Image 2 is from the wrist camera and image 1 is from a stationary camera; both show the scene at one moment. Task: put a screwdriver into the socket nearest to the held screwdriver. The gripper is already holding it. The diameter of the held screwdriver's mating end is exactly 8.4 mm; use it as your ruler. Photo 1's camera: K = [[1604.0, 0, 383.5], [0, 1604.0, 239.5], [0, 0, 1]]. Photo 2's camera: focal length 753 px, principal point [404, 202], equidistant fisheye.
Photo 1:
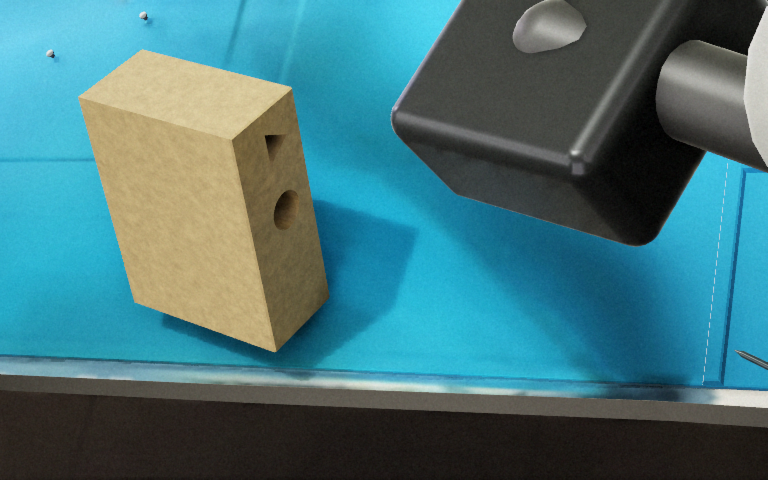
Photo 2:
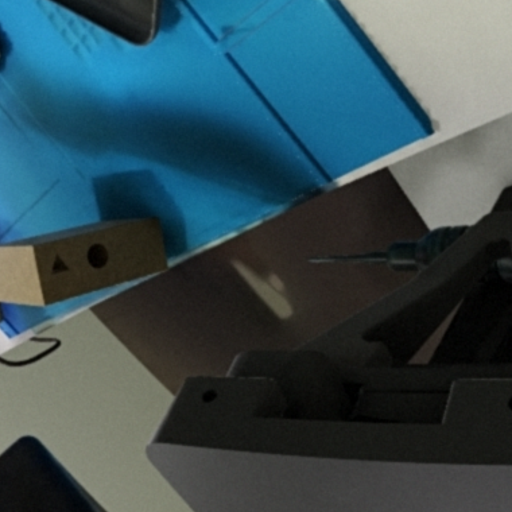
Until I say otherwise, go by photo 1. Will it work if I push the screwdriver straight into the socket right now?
No. Tilt the screwdriver's back end 9° toward the top of the picture and 6° nearer to the camera, pivoting on its leading end. Shift the screwdriver 0.001 m toward the top of the picture and 0.002 m further from the camera. Then push it straight in.
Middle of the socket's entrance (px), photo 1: [286, 210]
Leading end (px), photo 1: [734, 349]
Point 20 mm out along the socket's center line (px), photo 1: [356, 231]
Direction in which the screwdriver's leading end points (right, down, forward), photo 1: [-0.82, -0.41, 0.40]
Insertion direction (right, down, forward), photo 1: [-0.83, -0.25, 0.50]
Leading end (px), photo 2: [306, 259]
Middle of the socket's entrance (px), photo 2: [97, 256]
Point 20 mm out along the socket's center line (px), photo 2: [125, 255]
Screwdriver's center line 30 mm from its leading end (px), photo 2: [401, 257]
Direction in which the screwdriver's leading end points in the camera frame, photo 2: [-0.91, 0.06, 0.41]
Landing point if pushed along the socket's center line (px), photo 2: [97, 261]
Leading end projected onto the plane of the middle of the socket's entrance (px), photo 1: [280, 212]
